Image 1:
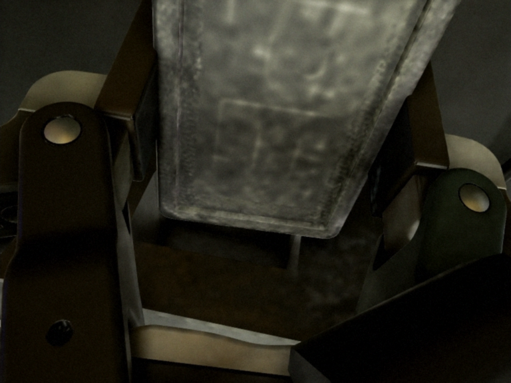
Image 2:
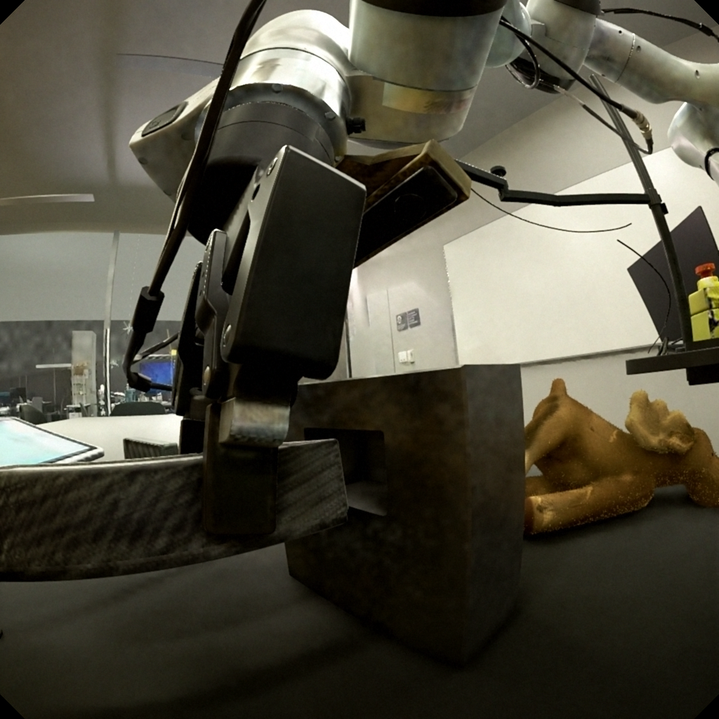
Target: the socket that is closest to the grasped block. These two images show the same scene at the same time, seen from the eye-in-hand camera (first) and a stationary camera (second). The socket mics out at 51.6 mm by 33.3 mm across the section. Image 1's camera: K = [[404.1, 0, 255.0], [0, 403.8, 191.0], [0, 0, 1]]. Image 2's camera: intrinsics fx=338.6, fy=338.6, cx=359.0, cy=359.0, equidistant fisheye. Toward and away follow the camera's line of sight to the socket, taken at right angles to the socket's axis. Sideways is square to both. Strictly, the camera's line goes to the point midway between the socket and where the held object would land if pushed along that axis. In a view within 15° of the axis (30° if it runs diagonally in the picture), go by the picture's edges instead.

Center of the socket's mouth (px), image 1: (221, 212)
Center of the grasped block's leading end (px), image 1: (251, 190)
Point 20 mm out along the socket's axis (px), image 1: (224, 166)
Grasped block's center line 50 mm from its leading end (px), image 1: (286, 34)
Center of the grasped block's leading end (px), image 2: (312, 476)
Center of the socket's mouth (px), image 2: (340, 467)
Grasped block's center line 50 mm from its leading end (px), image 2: (195, 498)
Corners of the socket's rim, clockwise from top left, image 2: (303, 425), (383, 430), (389, 517), (309, 493)
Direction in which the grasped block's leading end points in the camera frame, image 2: [0.77, 0.00, 0.64]
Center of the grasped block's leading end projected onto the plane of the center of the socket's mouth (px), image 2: (329, 472)
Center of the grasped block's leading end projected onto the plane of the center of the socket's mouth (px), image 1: (249, 209)
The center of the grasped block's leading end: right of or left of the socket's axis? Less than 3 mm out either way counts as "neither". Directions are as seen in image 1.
Right
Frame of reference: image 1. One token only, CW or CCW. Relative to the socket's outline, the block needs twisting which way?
CW
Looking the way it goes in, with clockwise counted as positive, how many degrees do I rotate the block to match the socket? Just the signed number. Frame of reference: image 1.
+6
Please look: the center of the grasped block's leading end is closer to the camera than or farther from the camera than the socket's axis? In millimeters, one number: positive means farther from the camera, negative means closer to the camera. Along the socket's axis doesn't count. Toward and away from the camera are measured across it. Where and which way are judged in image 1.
2.3
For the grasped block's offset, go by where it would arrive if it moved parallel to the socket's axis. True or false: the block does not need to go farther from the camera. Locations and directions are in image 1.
True
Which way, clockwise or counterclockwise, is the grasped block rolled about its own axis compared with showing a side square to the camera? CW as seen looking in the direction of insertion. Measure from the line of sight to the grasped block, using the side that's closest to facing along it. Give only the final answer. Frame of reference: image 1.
Counterclockwise
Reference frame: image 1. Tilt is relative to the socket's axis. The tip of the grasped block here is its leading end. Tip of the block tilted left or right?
Left
